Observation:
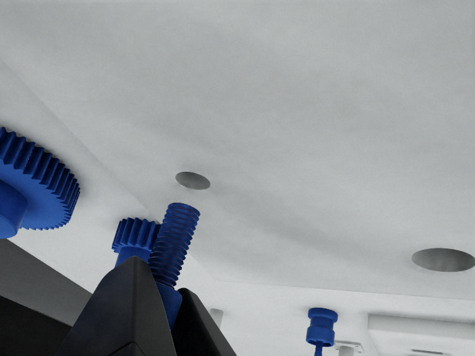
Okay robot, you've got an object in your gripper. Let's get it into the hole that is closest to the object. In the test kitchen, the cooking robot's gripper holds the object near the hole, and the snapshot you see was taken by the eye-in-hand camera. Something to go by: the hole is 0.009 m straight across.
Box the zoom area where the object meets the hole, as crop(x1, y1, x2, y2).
crop(80, 90, 290, 300)
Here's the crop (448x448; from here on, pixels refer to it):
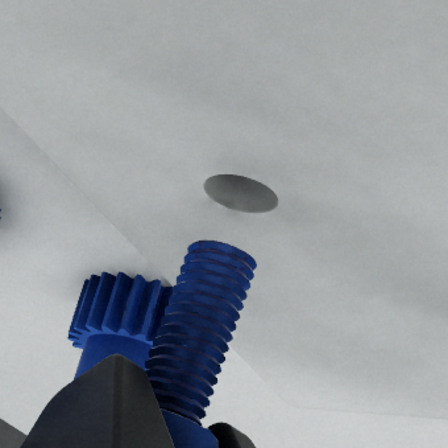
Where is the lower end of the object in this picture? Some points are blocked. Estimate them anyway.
[223, 256]
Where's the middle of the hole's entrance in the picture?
[240, 195]
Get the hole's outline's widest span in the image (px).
75 px
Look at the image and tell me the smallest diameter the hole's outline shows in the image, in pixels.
34 px
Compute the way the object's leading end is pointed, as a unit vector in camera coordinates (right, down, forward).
[0.27, -0.85, 0.45]
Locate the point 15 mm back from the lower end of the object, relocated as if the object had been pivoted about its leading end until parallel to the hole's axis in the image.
[189, 380]
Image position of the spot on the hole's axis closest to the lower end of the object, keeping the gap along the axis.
[221, 266]
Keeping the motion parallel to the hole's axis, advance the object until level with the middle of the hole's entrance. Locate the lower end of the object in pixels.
[242, 183]
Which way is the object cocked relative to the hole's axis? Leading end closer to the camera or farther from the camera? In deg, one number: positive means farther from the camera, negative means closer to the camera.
-2
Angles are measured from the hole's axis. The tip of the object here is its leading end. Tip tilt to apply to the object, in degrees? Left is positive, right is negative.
+4°
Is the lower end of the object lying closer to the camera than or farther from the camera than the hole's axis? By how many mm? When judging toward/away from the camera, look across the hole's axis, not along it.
closer, 3 mm
